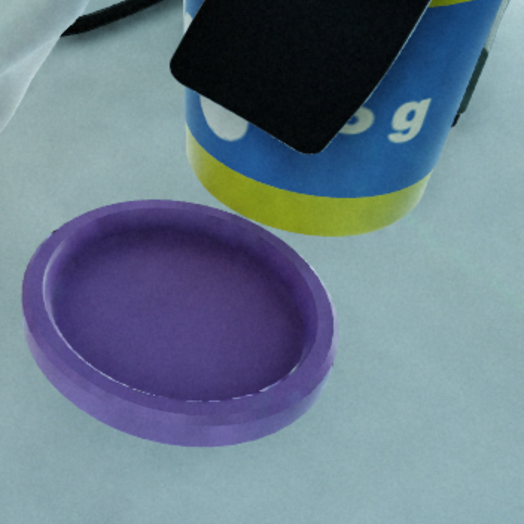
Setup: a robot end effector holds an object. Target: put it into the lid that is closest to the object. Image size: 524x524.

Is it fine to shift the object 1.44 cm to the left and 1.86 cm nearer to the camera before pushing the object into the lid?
Yes. It's already straight, so go ahead.
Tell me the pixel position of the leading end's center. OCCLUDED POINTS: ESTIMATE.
x=301, y=165
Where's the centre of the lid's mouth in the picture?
x=178, y=293
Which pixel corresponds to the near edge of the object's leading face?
x=290, y=235
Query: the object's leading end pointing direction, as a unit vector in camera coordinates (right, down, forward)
[-0.02, 0.80, 0.60]
